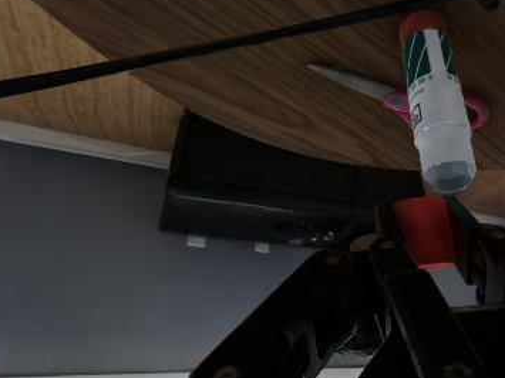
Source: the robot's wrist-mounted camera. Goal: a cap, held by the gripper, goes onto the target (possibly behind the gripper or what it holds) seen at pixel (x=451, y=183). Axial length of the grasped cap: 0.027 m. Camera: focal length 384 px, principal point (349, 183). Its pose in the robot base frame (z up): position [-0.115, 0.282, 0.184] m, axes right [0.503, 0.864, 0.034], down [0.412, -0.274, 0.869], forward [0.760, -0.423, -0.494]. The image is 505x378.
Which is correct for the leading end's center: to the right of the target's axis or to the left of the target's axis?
left
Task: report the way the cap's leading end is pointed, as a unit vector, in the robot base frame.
[-0.16, 0.03, -0.99]
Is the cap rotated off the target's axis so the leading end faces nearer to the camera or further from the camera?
nearer
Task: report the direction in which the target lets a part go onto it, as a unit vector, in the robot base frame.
[0.00, 0.00, -1.00]
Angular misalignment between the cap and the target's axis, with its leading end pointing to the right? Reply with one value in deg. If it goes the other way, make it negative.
-1
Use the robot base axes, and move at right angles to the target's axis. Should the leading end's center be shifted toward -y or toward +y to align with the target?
+y
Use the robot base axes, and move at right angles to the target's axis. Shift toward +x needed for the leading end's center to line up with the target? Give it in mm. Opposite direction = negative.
+6.2
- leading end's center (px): (416, 206)
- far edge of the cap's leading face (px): (418, 214)
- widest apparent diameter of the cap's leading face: 62 px
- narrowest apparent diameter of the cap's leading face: 17 px
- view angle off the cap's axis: 74°
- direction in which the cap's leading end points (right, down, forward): [-0.09, -0.93, 0.35]
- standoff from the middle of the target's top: 9.8 mm
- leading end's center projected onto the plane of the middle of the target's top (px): (413, 186)
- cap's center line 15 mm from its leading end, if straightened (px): (420, 239)
